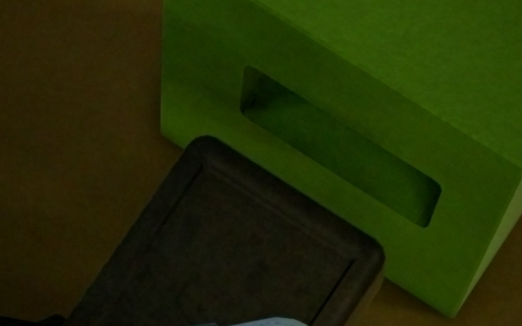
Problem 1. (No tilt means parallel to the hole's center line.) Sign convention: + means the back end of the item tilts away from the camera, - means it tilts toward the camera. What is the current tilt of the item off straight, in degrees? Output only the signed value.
+9
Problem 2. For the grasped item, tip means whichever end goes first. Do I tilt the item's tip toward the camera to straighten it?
No.
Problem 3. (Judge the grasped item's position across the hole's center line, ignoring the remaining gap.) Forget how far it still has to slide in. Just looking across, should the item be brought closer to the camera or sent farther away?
farther away
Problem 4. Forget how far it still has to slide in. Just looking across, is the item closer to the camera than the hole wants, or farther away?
closer
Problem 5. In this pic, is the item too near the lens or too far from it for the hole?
Too near
